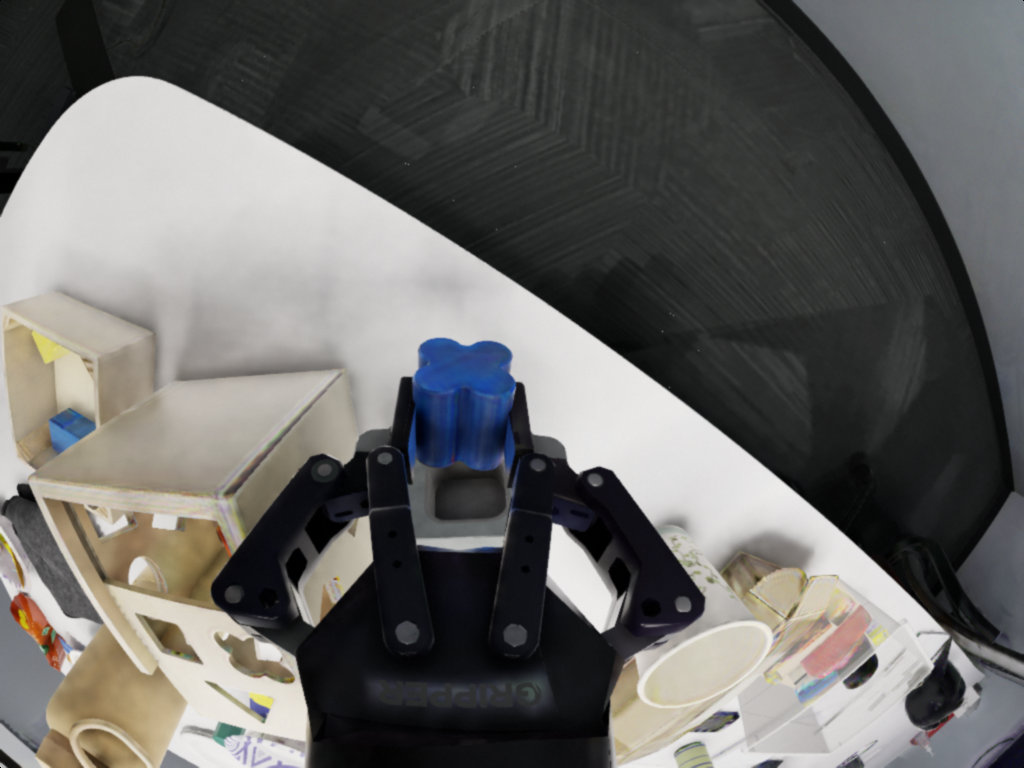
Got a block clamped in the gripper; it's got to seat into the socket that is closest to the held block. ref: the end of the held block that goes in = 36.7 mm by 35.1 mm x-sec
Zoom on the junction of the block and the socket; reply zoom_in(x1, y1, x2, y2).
zoom_in(310, 270, 590, 550)
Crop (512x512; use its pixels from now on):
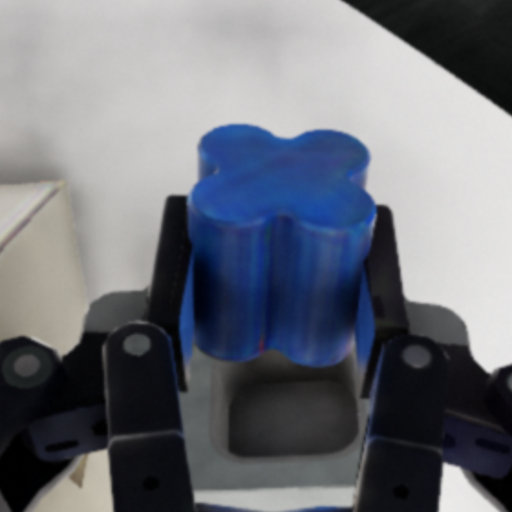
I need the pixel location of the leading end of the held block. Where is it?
(273, 310)
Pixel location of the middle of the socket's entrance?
(286, 396)
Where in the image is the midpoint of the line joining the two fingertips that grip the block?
(277, 227)
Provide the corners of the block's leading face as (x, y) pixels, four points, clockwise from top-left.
(202, 256), (348, 264), (355, 370), (187, 362)
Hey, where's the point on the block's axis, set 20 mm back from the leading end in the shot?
(277, 245)
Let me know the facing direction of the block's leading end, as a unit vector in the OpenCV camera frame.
[-0.12, 0.78, 0.61]
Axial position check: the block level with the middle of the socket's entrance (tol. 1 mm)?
No
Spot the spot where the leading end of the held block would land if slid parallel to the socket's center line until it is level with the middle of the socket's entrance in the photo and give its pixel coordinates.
(286, 390)
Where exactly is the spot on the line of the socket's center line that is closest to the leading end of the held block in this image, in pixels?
(273, 317)
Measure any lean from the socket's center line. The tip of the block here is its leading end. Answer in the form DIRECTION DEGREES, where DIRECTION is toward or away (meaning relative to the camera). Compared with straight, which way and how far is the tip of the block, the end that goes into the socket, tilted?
toward 5
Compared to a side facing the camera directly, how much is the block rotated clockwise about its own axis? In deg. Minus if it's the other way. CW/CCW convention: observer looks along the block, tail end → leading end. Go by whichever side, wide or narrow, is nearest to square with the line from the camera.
-1
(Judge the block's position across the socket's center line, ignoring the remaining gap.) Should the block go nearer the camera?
Yes
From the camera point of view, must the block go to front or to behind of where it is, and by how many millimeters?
To front, 2.1 mm
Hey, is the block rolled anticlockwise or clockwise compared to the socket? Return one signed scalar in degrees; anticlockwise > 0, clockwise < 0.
-1
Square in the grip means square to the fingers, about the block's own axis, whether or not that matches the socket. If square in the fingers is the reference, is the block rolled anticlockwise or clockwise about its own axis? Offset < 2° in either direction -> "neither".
neither
